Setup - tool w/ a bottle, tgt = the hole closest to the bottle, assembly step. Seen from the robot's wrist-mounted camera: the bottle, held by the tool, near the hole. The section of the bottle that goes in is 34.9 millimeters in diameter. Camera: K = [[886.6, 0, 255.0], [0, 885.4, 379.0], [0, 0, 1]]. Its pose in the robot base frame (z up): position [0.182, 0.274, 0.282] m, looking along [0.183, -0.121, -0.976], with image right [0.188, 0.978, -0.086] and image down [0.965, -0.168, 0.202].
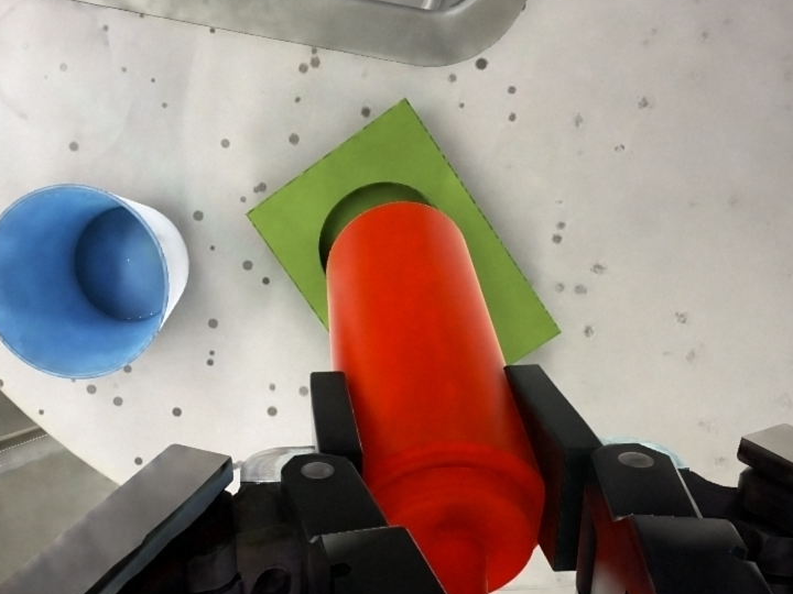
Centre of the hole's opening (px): [383, 247]
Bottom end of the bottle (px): [395, 264]
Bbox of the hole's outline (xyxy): [318, 182, 448, 311]
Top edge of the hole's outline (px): [385, 181]
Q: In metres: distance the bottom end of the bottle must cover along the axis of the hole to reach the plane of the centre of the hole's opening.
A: Unclear when looking along the axis: roughly 0.021 to 0.047 m. A look from the side would settle it.
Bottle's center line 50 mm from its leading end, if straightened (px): [413, 284]
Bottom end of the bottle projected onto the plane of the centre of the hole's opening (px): [388, 256]
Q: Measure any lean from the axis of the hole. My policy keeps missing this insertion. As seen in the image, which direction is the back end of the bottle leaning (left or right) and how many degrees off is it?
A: Right, 6 degrees
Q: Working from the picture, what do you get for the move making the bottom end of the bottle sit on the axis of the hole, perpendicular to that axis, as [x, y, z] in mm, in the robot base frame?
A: [-2.7, -1.1, 0.0]
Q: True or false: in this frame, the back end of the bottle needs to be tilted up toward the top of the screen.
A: True
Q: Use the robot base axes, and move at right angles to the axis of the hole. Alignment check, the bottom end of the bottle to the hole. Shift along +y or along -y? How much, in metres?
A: -y, 0.001 m
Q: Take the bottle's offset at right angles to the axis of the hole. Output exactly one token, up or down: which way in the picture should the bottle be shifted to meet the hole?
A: up
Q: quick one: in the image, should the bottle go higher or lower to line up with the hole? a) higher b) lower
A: a
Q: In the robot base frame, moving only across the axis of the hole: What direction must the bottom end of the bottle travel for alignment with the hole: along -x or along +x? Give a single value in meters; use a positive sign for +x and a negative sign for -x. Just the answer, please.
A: -0.003
